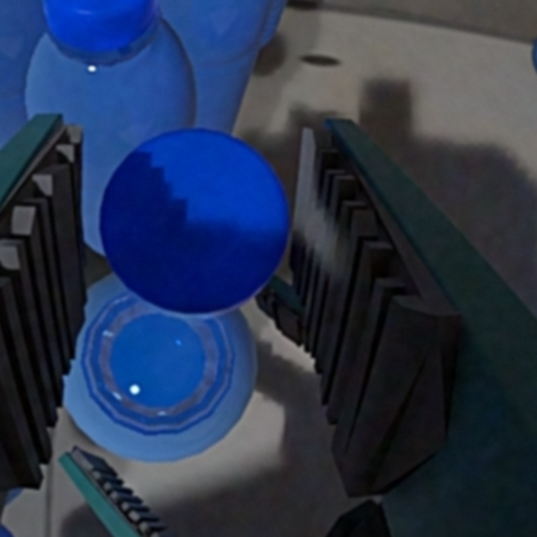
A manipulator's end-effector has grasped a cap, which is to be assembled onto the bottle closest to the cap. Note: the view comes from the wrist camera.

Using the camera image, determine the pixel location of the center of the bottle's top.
[158, 357]

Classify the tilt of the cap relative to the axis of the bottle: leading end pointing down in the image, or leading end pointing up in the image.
up

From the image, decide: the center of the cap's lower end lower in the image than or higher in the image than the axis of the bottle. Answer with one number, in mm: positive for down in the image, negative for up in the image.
-20.5

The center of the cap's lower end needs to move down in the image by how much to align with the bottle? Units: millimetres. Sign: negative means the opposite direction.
20.5

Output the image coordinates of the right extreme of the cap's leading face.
[280, 233]

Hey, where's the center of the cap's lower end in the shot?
[194, 233]

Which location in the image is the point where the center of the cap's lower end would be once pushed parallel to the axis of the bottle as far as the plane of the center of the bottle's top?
[190, 243]

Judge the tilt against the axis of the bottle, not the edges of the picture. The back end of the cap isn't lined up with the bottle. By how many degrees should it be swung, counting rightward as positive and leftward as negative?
+4°

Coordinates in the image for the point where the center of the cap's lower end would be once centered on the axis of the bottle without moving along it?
[159, 355]

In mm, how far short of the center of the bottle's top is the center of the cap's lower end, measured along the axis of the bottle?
Can't tell exactly from nearly end-on: roughly 0 to 11 mm. A look from the side would help.
